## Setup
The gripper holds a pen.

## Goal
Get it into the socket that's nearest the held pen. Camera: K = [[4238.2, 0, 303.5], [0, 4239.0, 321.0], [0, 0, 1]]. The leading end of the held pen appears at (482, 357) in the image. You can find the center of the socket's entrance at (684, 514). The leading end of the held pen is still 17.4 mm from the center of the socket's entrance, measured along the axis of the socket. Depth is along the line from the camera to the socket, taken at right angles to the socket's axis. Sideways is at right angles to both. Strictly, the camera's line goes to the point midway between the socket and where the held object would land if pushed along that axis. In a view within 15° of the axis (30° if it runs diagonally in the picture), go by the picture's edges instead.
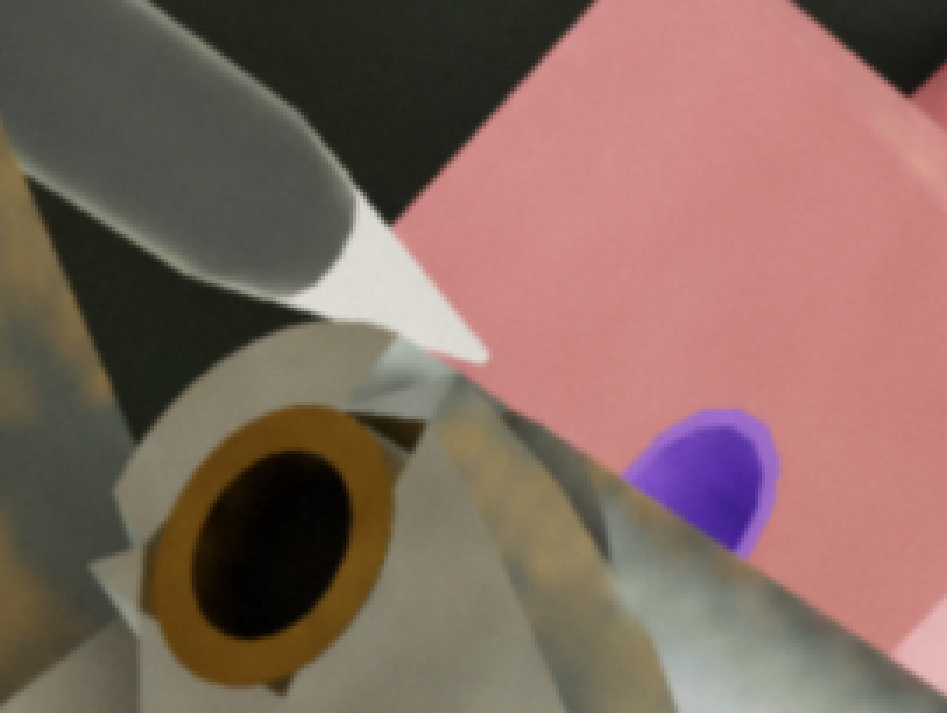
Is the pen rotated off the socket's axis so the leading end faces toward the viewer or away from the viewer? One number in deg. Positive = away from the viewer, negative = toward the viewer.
11
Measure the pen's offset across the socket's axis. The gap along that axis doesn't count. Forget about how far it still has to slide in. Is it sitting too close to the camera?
Yes
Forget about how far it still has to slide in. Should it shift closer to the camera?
No
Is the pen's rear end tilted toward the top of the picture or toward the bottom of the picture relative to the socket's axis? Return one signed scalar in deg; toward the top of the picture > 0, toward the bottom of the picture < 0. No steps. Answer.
-1
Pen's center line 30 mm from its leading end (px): (88, 88)
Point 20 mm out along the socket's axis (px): (420, 323)
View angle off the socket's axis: 52°
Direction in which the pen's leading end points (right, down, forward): [0.61, 0.40, 0.69]
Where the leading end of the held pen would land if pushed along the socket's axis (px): (711, 523)
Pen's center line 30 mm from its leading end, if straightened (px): (37, 33)
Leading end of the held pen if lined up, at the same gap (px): (456, 348)
